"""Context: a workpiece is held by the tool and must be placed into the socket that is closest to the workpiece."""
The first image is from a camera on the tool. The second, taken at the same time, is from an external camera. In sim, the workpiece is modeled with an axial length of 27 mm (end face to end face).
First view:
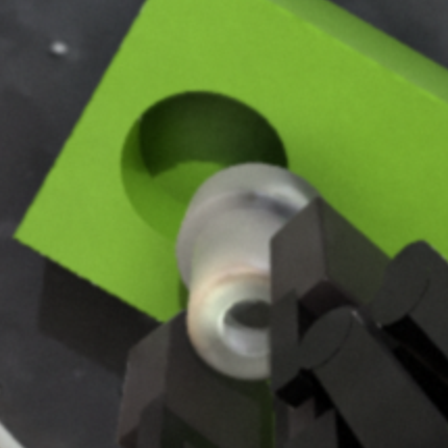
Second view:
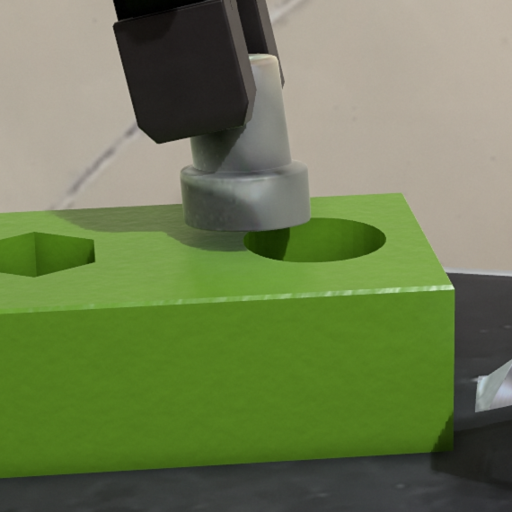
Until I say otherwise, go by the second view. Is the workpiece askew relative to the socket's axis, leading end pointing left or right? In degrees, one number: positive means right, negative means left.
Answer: 1
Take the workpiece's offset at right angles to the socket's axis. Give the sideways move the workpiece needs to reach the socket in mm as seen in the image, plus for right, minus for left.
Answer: +11 mm
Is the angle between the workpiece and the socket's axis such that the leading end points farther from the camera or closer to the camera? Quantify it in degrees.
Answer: closer, 8°
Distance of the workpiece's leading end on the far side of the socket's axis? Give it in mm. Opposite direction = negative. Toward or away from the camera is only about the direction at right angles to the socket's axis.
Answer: 1
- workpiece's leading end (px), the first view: (261, 230)
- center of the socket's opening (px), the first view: (203, 171)
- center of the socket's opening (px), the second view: (314, 239)
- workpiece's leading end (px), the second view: (247, 221)
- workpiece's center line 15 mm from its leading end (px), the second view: (244, 129)
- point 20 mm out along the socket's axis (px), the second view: (313, 119)
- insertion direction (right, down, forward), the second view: [0.02, 0.94, 0.33]
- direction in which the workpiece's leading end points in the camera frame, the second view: [0.04, 0.98, 0.18]
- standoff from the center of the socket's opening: 3 mm
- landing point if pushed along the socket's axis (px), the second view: (247, 238)
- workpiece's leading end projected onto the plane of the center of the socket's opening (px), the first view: (262, 223)
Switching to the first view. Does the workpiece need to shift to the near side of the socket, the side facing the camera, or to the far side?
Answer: near
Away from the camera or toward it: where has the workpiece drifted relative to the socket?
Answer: Away from it
